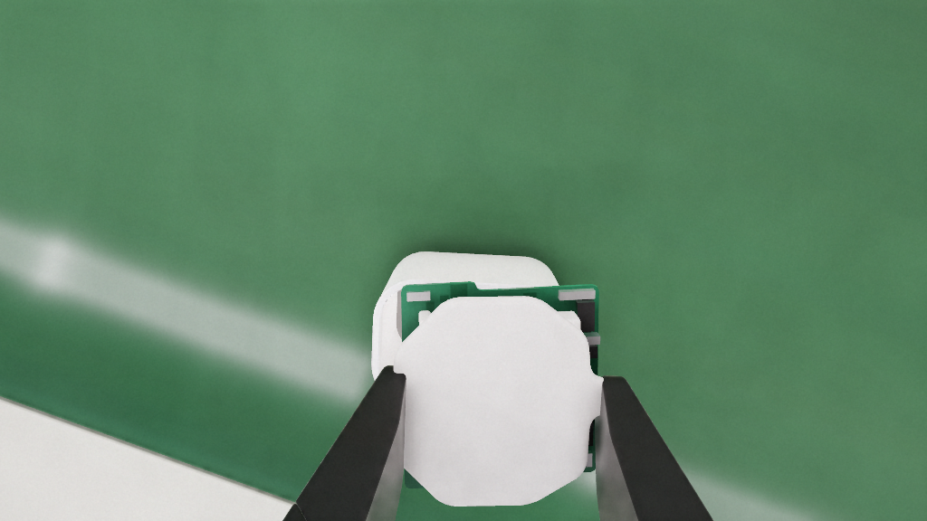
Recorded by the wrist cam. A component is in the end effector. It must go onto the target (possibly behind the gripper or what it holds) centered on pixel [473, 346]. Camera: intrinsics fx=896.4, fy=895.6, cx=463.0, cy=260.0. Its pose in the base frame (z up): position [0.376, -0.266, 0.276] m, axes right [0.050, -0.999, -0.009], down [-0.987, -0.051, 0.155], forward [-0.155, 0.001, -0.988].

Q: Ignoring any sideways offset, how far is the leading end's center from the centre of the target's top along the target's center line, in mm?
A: Can't tell exactly from nearly end-on: about 10 to 30 mm. A look from the side would help.
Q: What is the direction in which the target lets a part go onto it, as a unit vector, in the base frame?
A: [0.00, 0.00, -1.00]
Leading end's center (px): (499, 385)
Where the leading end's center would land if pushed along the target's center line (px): (496, 352)
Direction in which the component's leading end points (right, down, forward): [0.01, -0.15, 0.99]
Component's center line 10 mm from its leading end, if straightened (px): (501, 402)
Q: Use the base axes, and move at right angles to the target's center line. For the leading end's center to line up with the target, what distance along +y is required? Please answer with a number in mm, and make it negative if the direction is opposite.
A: +4.9
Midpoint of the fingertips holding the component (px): (491, 388)
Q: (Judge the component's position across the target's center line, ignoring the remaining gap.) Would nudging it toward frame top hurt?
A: No
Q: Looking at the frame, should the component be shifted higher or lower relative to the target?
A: Higher
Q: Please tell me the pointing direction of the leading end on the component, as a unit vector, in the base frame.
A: [-0.01, 0.00, -1.00]
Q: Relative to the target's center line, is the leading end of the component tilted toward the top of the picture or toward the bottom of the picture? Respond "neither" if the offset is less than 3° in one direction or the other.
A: neither
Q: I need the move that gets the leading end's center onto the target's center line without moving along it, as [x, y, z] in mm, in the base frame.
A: [0.9, 4.9, 0.0]
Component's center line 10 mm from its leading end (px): (501, 401)
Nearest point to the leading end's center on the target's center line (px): (473, 379)
